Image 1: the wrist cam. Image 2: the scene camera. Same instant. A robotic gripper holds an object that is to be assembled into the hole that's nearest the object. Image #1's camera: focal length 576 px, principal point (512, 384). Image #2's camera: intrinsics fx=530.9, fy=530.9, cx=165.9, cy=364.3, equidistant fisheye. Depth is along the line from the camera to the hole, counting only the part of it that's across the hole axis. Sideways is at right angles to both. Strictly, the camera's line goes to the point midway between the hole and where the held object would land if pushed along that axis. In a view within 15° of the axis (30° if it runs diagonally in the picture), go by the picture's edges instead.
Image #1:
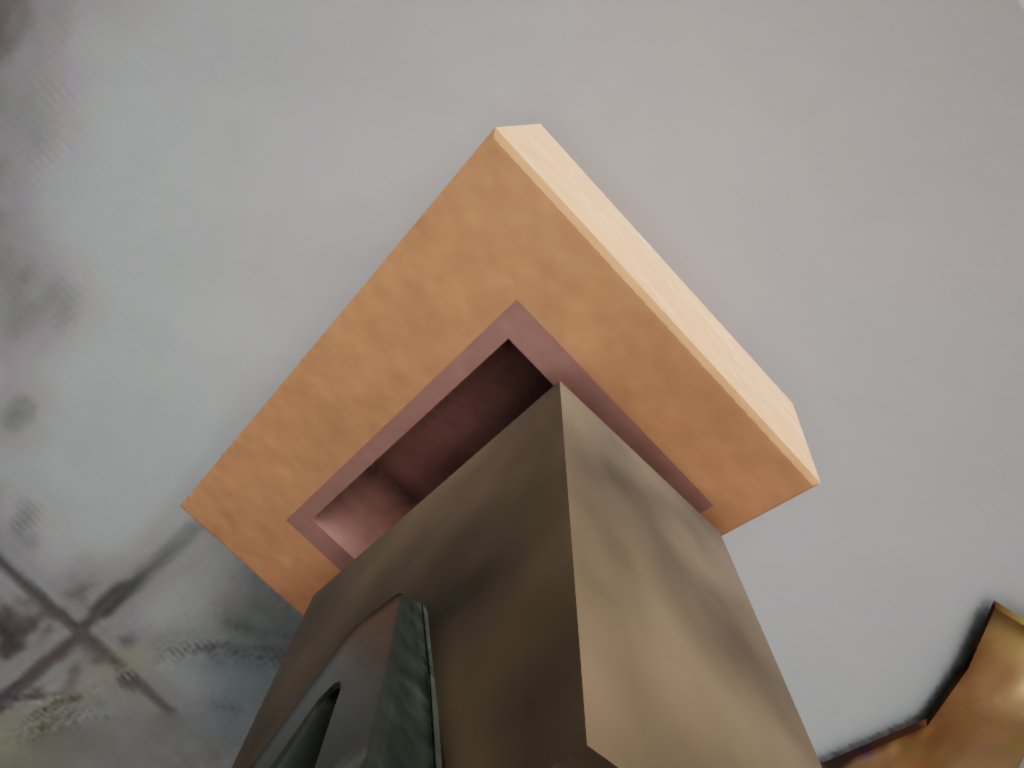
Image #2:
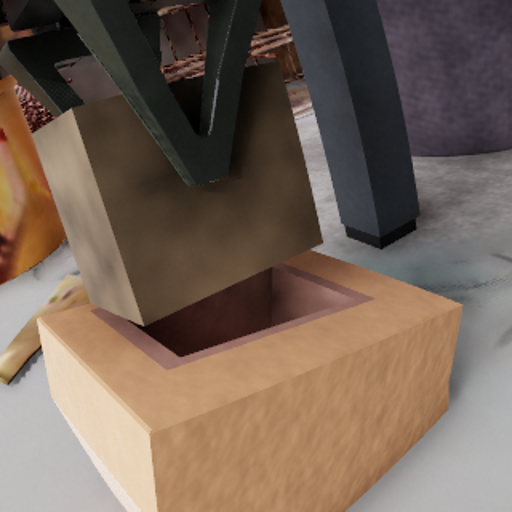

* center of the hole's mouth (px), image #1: (470, 513)
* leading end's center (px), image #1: (506, 565)
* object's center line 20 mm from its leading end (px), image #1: (501, 637)
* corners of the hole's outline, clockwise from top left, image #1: (311, 519), (508, 338), (671, 507), (443, 641)
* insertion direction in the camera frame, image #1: [0.27, -0.41, 0.87]
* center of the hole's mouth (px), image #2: (235, 303)
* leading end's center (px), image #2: (205, 272)
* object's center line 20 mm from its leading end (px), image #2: (191, 223)
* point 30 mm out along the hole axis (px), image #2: (233, 226)
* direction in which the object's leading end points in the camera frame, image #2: [0.28, 0.87, 0.41]
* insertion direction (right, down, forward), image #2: [0.07, 0.88, 0.47]
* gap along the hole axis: 10.5 mm
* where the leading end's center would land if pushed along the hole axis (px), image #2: (206, 297)
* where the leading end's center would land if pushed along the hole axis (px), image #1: (518, 535)
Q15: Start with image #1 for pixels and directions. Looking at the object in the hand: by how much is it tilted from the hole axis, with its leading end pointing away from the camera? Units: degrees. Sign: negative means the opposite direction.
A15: 5.2
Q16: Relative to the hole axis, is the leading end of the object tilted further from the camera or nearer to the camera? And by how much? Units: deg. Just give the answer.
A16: 5.2° further
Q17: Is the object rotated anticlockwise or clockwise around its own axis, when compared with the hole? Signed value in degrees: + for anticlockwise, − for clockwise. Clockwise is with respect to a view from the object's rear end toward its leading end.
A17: -0.7
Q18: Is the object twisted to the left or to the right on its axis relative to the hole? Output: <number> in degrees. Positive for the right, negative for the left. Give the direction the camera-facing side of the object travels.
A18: 0.7
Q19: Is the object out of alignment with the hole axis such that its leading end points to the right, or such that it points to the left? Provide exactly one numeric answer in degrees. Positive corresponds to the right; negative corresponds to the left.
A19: -12.0
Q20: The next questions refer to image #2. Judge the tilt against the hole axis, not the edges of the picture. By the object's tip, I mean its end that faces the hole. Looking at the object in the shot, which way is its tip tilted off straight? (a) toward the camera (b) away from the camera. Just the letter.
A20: a
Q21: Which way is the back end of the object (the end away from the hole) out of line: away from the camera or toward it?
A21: Away from the camera
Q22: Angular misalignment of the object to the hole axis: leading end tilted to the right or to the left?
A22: right
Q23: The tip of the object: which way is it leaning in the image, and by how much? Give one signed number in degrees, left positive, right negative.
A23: -12.9°
